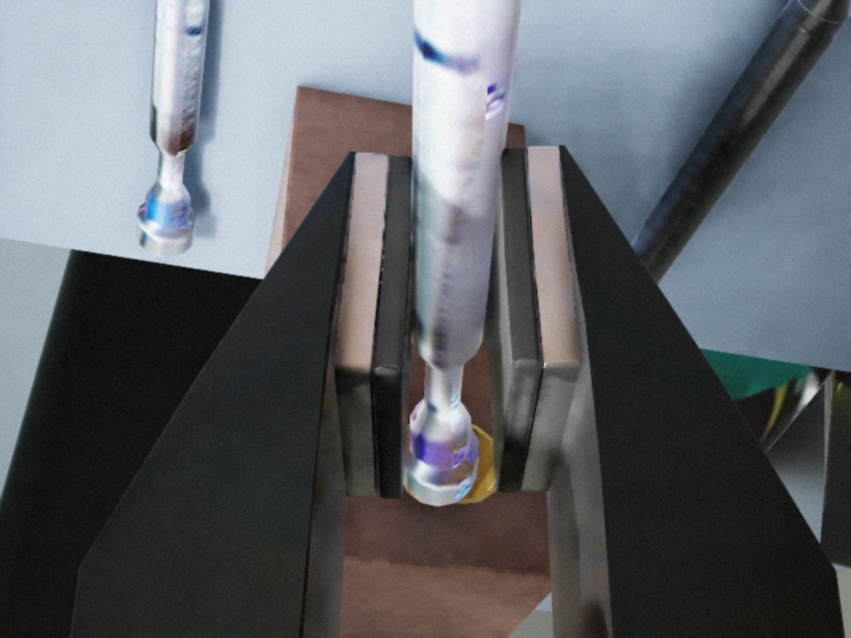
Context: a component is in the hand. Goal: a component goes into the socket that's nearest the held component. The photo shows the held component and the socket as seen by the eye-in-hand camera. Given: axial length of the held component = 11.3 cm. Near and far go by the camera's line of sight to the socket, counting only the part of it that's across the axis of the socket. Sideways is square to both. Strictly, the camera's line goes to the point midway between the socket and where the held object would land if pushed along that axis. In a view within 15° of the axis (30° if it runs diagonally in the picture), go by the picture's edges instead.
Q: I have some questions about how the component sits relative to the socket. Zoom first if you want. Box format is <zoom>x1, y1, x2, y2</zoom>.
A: <zoom>260, 268, 630, 638</zoom>
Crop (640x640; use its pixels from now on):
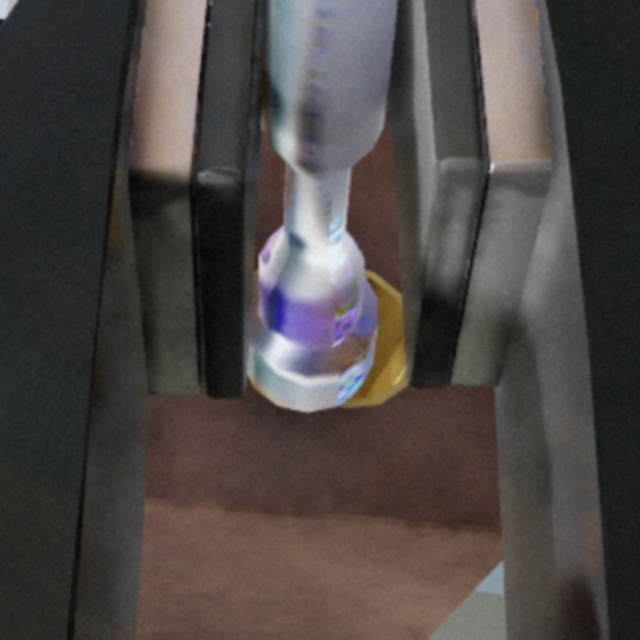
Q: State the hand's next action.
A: Tilt the component's back end 11° right and 8° away from the camera, pivoting on its leading end. Shift the component 1.9 mm right and 11.4 mm away from the camera. Then slide it straight in.
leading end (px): x=306, y=349
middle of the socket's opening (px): x=343, y=332
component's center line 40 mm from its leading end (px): x=322, y=61
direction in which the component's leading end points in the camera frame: [-0.01, 0.55, 0.83]
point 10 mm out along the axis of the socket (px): x=373, y=279
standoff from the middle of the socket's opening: 14.1 mm
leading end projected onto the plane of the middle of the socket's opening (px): x=266, y=422
